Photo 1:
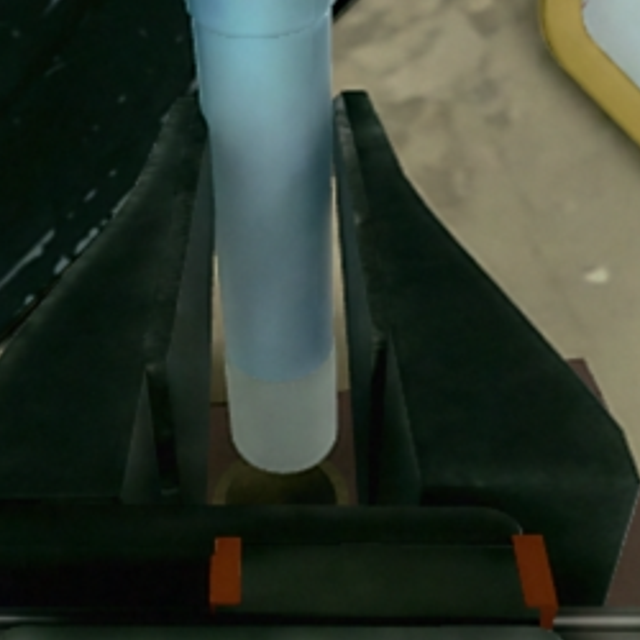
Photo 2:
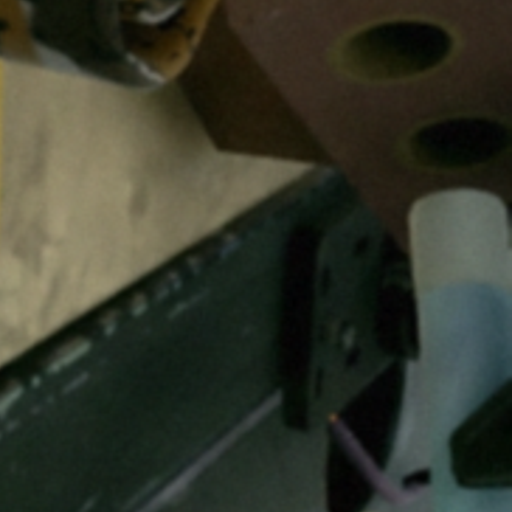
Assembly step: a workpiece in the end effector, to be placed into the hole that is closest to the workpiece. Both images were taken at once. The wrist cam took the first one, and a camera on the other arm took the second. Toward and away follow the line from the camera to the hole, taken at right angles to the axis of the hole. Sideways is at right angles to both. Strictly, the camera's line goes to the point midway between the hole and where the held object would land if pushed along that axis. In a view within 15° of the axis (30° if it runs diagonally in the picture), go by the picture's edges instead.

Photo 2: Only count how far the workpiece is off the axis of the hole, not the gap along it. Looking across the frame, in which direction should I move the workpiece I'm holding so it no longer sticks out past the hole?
To the right.
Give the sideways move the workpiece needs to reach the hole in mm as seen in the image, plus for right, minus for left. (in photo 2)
+2.5 mm
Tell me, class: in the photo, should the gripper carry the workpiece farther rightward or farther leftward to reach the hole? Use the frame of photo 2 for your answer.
It should carry it farther rightward.
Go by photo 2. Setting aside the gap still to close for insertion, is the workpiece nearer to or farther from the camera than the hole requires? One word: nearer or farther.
nearer
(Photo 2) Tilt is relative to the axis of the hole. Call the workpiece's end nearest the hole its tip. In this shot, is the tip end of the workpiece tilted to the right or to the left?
It's tilted to the right.
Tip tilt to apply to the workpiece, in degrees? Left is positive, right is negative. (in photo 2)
+3.6°
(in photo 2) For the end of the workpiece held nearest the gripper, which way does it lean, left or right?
left
